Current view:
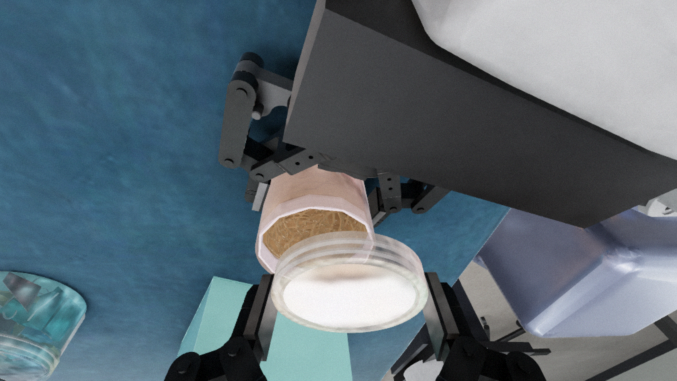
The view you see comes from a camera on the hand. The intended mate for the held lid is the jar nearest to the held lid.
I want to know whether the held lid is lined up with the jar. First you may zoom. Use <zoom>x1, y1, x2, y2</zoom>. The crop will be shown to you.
<zoom>160, 51, 490, 381</zoom>
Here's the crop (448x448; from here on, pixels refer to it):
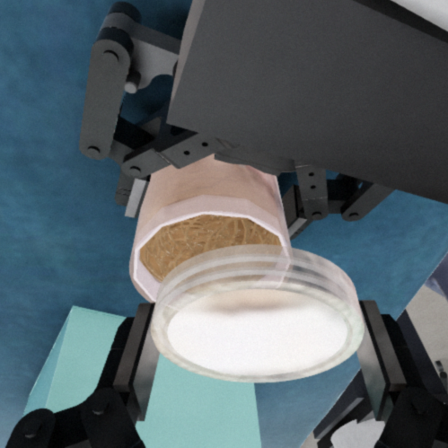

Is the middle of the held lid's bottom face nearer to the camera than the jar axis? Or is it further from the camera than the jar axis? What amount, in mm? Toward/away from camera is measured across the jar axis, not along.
nearer, 4 mm

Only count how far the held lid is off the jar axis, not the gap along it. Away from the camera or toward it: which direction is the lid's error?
Toward the camera.

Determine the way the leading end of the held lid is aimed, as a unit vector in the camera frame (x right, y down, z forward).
[0.01, -0.67, 0.74]

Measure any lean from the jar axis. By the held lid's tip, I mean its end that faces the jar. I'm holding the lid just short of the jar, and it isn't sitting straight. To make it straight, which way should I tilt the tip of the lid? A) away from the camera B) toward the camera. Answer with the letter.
A

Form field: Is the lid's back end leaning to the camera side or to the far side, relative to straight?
The back end leans 3° to the far side.

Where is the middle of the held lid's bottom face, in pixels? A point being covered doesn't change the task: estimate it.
(256, 307)

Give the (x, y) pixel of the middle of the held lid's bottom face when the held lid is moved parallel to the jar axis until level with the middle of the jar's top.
(249, 260)

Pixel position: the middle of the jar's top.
(210, 270)

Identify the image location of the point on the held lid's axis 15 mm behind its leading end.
(256, 342)

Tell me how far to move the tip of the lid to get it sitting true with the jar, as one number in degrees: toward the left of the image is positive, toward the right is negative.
6°

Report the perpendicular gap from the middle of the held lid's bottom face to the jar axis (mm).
19 mm
